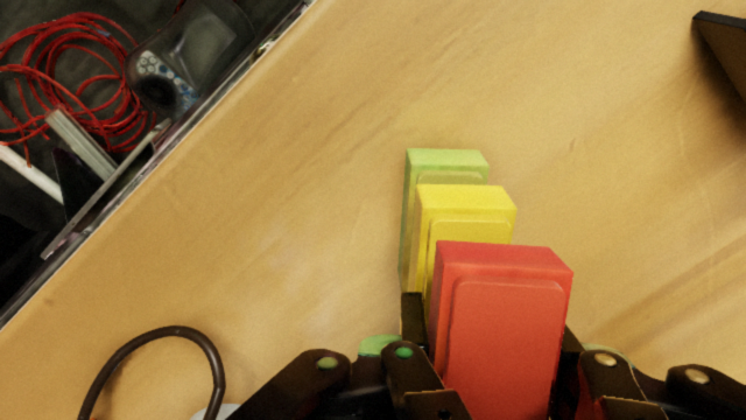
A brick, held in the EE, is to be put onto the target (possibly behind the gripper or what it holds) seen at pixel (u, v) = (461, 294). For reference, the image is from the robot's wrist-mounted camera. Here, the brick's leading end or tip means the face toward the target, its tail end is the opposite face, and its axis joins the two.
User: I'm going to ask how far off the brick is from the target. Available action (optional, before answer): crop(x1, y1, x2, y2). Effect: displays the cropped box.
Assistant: crop(220, 0, 640, 420)
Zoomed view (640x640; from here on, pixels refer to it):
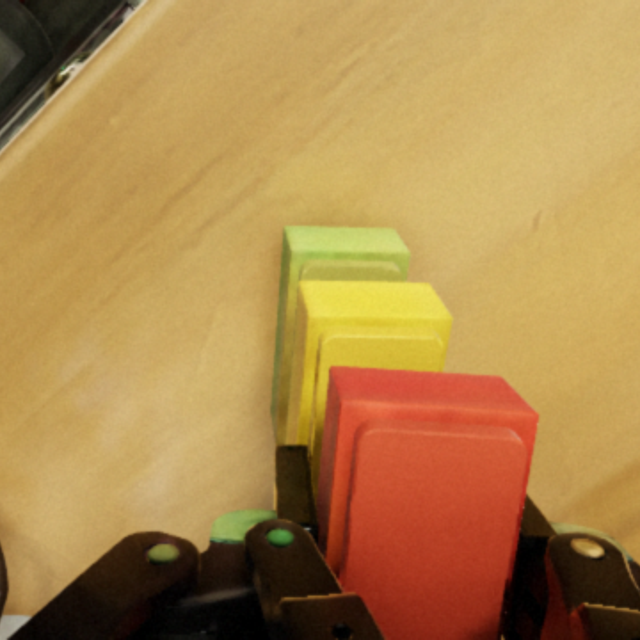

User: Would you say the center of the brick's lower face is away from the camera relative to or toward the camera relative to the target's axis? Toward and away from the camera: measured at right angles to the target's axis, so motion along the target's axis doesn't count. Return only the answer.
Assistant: toward

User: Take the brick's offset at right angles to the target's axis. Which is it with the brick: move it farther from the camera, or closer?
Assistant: Move it farther from the camera, 3.1 mm.

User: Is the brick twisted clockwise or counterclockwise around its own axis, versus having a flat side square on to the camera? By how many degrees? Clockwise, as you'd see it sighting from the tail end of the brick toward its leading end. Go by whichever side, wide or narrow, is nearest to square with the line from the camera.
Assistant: clockwise, 23 degrees

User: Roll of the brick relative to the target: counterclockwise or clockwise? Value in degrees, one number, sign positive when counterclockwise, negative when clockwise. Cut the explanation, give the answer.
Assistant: -1

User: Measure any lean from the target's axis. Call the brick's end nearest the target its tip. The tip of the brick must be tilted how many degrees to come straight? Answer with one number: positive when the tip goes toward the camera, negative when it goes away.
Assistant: +13°

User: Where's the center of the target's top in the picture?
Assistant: (368, 448)

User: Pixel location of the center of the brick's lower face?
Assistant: (396, 524)

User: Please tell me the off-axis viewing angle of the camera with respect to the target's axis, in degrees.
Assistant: 38 degrees

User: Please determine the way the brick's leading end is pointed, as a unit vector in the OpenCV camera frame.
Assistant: [0.03, -0.25, 0.97]

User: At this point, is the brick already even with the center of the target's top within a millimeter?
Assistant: no

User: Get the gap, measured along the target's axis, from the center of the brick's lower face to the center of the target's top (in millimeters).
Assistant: 29.0 mm

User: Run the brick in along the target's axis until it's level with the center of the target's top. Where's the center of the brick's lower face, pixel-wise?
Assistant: (368, 436)

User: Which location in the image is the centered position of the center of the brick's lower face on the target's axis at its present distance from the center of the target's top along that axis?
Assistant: (397, 537)
